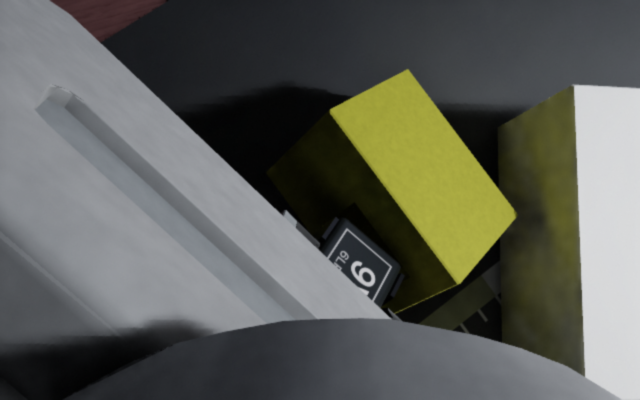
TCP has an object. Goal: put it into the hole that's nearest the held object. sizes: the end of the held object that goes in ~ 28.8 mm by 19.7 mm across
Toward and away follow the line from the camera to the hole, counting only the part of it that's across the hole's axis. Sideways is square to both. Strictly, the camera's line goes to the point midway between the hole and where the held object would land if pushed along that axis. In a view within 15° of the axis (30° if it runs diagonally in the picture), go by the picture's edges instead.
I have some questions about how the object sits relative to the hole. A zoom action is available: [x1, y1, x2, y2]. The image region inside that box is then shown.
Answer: [290, 120, 470, 300]
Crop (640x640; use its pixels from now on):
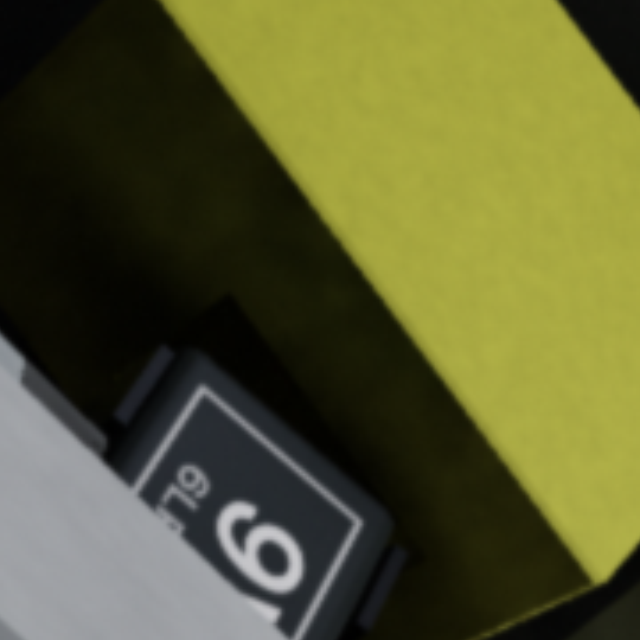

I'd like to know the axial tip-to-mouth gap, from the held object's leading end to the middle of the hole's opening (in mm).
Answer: 4.1

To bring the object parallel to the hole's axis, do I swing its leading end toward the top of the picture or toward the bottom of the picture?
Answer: down

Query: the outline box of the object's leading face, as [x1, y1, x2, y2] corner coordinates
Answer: [81, 338, 392, 597]

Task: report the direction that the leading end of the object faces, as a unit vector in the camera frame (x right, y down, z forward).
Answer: [0.44, -0.58, 0.69]

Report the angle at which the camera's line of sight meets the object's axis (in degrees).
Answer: 49

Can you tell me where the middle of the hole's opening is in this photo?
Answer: [259, 468]

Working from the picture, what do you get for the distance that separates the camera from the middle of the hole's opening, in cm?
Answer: 20.0 cm

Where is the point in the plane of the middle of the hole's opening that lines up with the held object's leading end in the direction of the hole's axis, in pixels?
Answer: [268, 445]

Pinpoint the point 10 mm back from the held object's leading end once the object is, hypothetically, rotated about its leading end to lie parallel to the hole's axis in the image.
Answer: [183, 517]

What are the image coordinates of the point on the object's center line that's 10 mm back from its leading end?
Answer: [201, 536]

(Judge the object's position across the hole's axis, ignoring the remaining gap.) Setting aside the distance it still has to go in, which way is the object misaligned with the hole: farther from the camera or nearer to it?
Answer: Nearer

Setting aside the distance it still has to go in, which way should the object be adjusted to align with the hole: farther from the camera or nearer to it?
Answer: Farther

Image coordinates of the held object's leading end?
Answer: [244, 465]

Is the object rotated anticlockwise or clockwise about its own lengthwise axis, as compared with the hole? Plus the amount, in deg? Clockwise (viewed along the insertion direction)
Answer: 5° anticlockwise

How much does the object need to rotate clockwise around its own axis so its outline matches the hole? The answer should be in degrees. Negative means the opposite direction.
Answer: 5

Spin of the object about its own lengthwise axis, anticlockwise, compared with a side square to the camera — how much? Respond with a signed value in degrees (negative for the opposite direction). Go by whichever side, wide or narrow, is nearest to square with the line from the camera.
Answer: -13

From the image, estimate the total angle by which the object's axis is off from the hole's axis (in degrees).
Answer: 13
